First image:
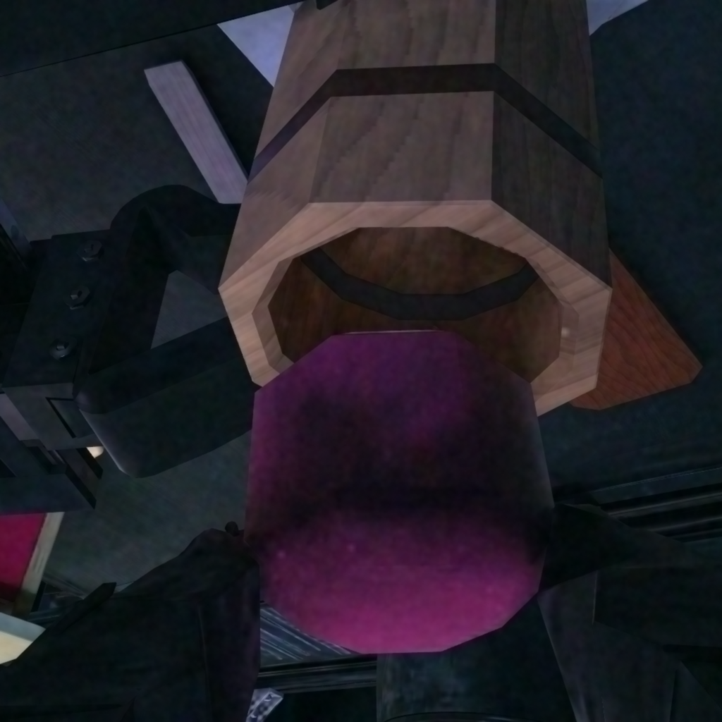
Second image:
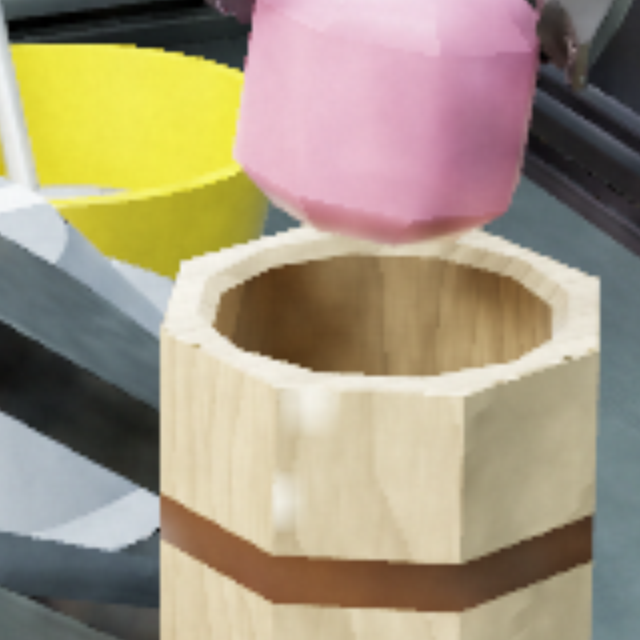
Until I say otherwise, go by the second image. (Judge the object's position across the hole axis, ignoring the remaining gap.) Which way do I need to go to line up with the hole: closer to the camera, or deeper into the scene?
Closer to the camera.
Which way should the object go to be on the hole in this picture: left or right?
right
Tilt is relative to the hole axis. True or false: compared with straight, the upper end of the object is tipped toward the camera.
False
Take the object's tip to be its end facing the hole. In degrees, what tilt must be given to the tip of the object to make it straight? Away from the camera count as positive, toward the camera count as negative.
+3°
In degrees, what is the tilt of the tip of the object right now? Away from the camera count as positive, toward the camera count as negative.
-3°
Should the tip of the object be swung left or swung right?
It should be swung right.
